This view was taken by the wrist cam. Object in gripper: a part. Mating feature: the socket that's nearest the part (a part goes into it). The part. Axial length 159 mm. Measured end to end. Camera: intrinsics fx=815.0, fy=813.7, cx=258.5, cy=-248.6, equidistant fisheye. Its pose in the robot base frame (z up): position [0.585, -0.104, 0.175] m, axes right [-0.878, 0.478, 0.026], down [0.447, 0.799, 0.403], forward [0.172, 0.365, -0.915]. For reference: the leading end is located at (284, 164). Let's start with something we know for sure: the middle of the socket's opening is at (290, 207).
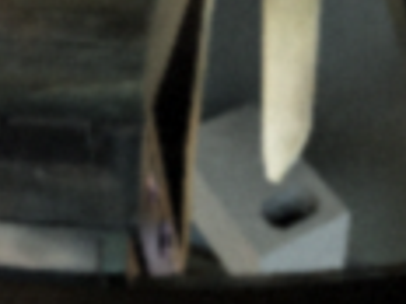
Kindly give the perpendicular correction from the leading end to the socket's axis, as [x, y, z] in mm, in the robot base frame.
[-1.1, 0.6, 6.3]
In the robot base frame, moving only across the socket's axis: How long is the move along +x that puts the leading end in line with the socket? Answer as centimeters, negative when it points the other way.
-0.11
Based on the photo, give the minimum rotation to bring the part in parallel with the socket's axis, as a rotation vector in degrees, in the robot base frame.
[4, -2, 0]
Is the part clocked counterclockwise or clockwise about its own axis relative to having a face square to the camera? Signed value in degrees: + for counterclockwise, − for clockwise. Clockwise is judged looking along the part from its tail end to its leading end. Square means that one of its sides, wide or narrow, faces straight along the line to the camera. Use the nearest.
-28
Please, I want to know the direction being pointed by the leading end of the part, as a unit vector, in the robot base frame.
[0.48, 0.88, -0.08]
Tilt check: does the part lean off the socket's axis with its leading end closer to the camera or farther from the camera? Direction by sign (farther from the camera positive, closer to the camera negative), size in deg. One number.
5
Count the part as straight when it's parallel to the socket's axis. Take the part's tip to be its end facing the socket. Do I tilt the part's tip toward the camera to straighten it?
Yes.
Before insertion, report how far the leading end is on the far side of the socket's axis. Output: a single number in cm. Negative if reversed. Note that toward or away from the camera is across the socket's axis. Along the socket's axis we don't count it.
0.62
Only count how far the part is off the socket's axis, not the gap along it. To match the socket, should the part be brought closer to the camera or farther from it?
Closer
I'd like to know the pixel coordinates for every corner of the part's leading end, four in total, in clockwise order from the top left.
(290, 145), (302, 150), (278, 184), (266, 178)
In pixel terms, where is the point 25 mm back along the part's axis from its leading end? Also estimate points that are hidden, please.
(287, 109)
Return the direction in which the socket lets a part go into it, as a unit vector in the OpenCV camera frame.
[0.01, 0.92, 0.40]
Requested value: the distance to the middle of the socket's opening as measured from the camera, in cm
22.2 cm
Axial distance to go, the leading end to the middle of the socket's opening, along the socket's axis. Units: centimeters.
1.08 cm
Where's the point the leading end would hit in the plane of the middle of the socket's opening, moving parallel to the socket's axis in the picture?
(284, 188)
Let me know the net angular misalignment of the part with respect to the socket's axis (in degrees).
5
